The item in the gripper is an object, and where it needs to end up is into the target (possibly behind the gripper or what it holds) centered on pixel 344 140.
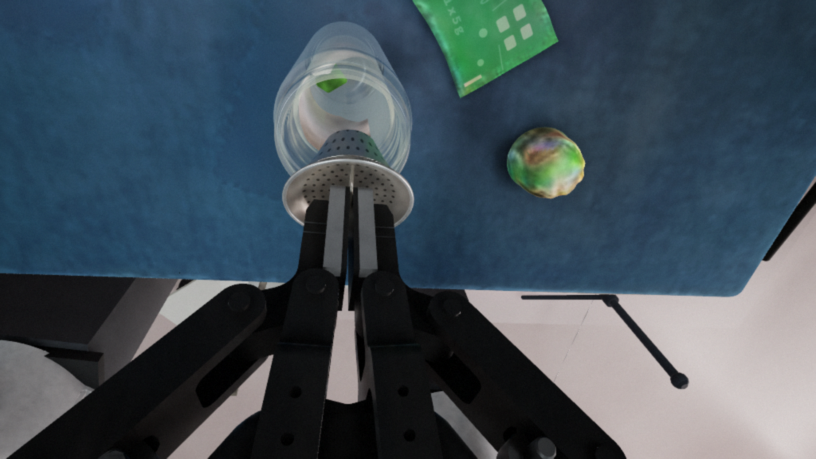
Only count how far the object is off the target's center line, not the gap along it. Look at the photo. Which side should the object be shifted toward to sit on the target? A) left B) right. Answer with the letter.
A
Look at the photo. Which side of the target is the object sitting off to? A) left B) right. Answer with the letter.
B
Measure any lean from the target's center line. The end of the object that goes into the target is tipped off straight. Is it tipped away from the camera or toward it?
toward
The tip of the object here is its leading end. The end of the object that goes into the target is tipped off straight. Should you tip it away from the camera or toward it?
away
